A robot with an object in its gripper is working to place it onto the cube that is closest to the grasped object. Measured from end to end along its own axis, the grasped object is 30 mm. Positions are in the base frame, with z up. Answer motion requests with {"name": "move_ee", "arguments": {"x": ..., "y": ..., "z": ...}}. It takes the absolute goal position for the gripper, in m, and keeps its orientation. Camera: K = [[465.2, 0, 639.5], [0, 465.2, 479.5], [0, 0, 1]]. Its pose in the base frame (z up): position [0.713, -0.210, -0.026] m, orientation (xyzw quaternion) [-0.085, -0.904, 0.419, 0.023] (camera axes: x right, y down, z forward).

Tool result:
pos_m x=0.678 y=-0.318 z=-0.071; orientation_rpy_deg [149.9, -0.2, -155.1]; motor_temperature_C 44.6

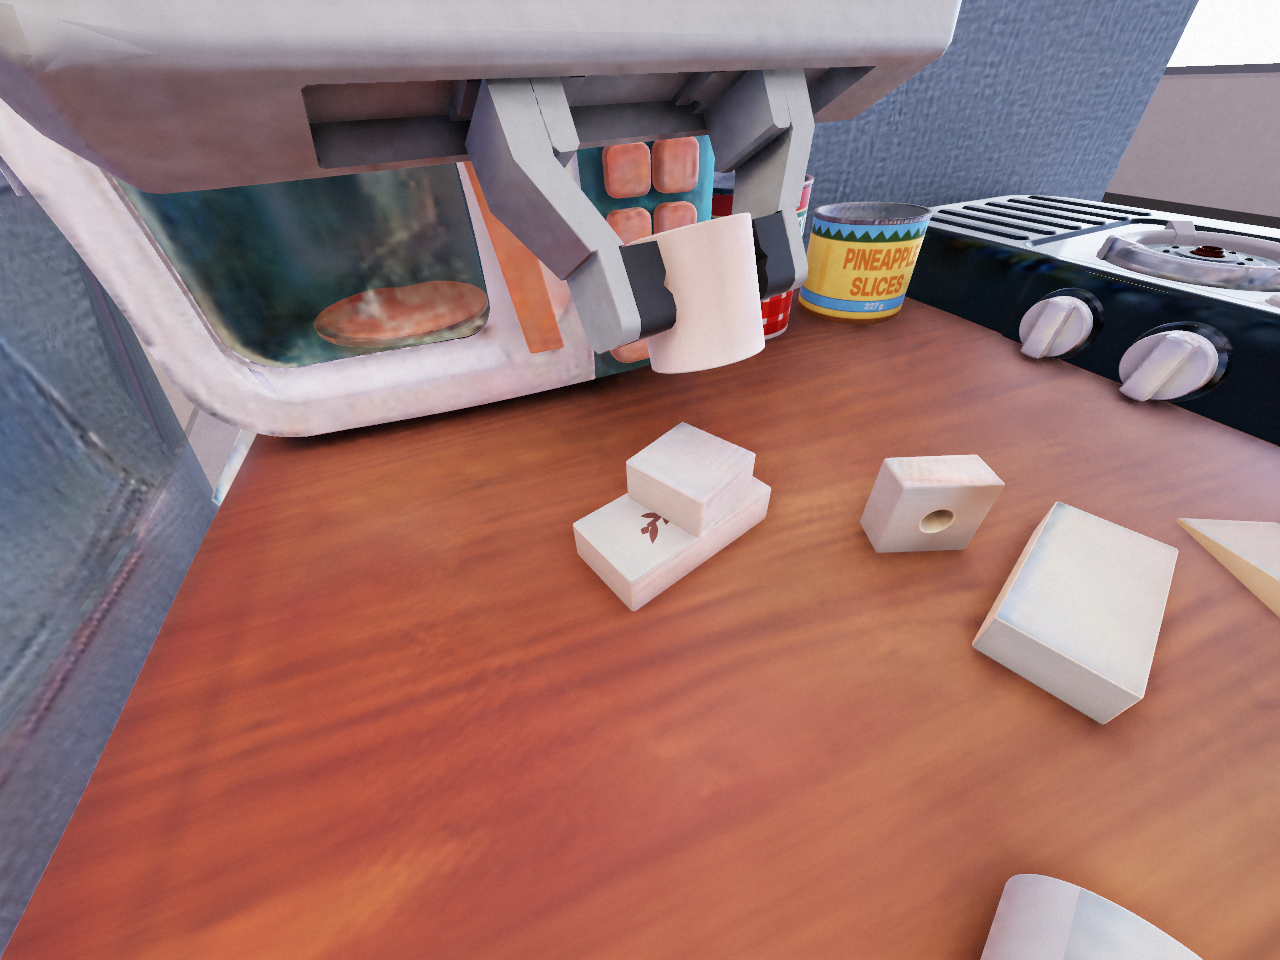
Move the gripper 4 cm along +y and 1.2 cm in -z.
{"name": "move_ee", "arguments": {"x": 0.678, "y": -0.278, "z": -0.083}}
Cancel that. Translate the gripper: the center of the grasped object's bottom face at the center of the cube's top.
{"name": "move_ee", "arguments": {"x": 0.680, "y": -0.322, "z": -0.107}}
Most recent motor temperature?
44.6 C
